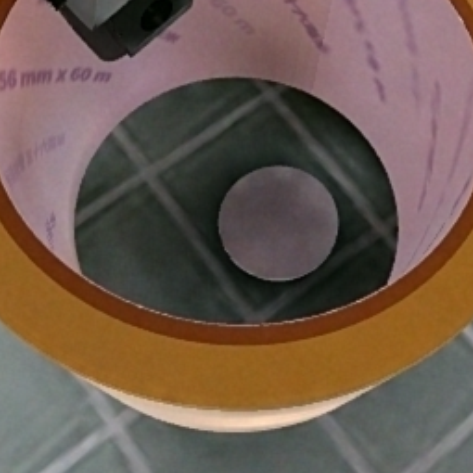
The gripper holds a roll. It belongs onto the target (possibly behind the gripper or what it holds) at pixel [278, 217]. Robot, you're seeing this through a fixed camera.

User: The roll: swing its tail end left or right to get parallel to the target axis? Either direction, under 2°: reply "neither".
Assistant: left
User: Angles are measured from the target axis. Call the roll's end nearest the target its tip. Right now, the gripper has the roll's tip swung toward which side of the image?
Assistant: Left
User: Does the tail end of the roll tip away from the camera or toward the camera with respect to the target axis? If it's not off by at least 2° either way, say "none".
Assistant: none
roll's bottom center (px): (239, 214)
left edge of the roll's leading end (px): (24, 229)
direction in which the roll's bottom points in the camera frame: [-0.09, 0.36, 0.93]
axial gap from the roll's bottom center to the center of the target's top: 4.8 mm
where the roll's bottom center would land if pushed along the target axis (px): (241, 221)
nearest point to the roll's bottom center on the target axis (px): (278, 210)
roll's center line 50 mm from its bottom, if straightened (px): (219, 102)
